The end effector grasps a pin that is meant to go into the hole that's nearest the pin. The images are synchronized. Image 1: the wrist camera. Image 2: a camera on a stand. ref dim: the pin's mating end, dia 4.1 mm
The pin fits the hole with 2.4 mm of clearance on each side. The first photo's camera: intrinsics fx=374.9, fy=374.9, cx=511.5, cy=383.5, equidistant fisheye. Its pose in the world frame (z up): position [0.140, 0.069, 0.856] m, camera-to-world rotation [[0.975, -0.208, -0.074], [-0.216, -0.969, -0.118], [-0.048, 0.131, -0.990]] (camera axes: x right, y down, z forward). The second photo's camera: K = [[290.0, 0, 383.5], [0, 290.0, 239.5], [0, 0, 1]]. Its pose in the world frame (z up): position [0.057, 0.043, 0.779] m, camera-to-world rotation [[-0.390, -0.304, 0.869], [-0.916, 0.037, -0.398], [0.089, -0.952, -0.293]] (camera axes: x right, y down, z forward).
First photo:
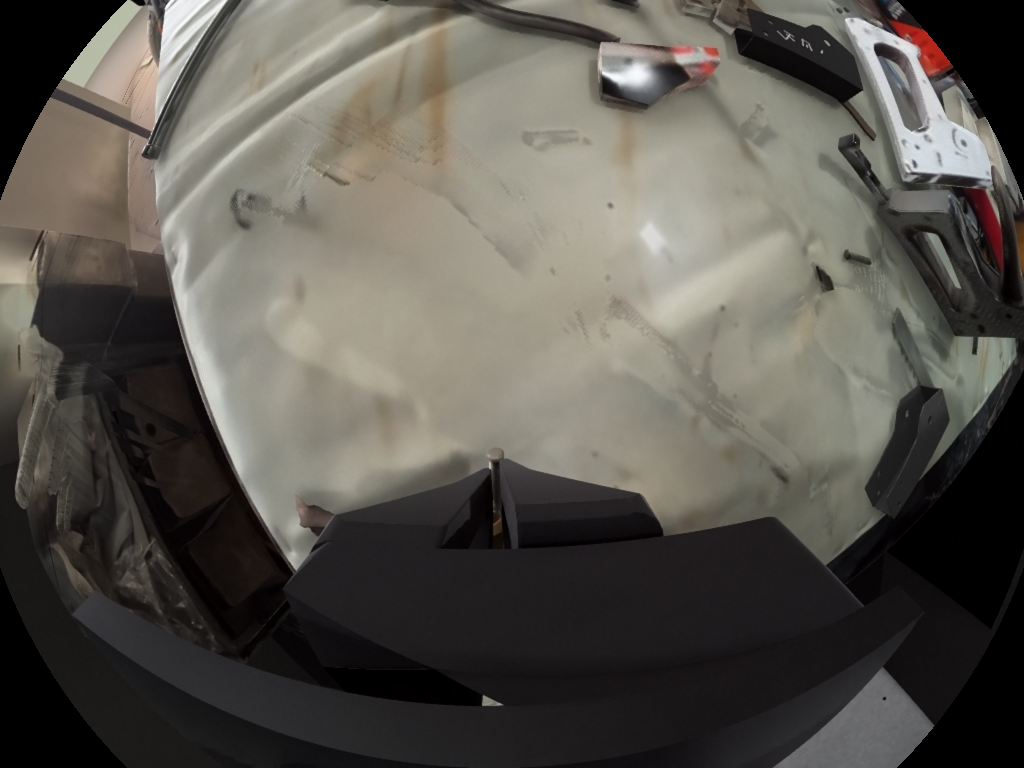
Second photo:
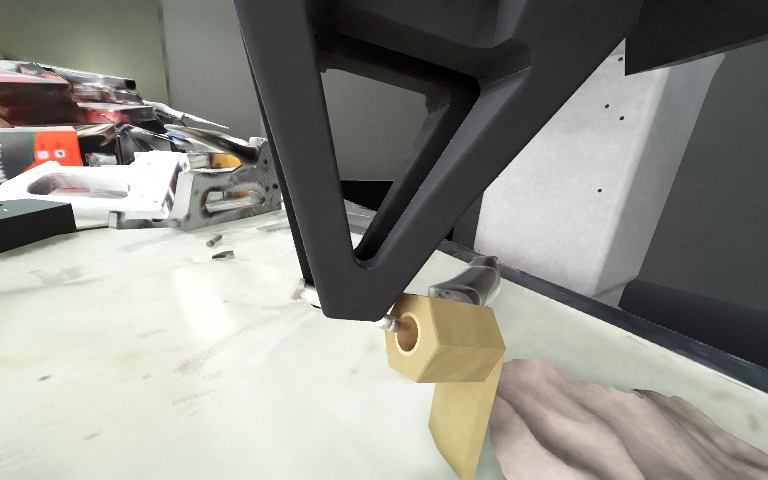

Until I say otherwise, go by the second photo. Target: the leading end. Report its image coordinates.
(397,326)
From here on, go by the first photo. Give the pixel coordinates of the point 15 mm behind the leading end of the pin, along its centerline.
(496,484)
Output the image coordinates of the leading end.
(498,512)
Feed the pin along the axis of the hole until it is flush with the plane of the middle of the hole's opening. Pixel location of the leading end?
(499,513)
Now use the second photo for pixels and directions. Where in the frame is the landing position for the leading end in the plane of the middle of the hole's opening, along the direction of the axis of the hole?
(399,326)
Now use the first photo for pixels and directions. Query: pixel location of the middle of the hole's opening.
(489,516)
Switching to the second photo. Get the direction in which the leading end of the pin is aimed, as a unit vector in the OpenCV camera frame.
[0.87, 0.41, 0.30]
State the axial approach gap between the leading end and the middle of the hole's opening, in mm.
0.8
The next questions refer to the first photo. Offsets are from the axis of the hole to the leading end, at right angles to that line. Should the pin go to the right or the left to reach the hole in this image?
The left
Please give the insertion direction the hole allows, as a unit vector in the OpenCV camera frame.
[0.26, 0.88, 0.40]
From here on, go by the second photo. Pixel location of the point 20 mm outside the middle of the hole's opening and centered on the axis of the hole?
(336,327)
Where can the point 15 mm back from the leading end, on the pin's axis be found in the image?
(347,307)
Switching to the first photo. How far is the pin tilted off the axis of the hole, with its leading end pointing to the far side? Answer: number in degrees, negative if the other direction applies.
11
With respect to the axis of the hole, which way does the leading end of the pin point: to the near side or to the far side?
Far side
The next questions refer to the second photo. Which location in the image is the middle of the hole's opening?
(407,333)
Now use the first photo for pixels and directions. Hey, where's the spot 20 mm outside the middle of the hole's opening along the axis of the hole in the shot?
(471,475)
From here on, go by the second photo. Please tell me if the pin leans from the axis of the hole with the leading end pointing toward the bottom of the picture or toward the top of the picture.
Down
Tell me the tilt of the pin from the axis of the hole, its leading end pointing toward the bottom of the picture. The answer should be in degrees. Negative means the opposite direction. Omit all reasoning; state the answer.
13
